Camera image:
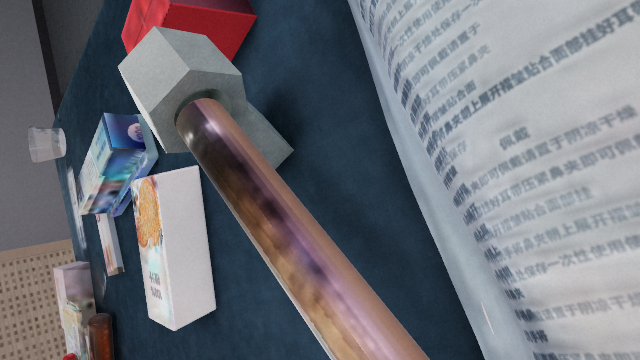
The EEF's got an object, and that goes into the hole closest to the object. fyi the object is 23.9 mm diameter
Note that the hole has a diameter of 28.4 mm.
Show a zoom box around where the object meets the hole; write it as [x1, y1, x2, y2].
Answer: [120, 60, 350, 290]
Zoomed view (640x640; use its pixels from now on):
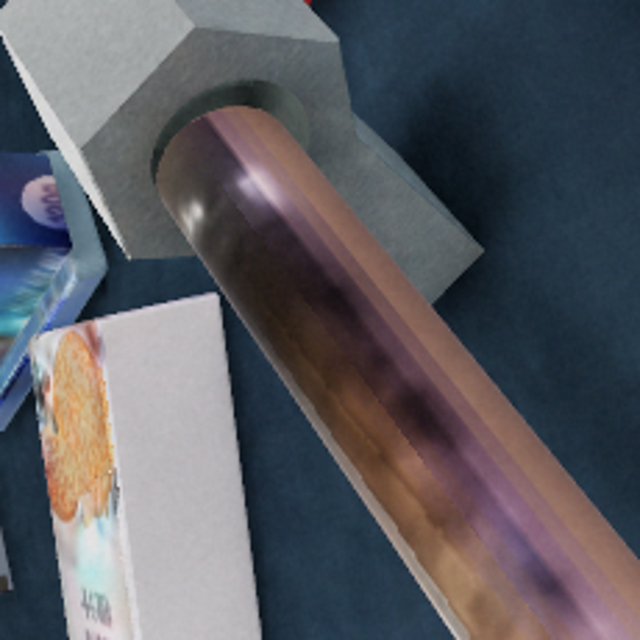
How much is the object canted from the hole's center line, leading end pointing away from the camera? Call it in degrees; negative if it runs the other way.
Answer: 1
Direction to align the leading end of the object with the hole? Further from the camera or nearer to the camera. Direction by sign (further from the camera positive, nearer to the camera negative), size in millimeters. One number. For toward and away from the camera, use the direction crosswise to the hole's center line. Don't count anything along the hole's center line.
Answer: -0.1
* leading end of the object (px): [222, 162]
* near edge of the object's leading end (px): [188, 117]
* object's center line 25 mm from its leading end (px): [289, 252]
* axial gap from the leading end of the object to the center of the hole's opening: 0.4 mm
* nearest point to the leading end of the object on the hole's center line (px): [234, 153]
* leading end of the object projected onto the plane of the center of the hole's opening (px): [221, 161]
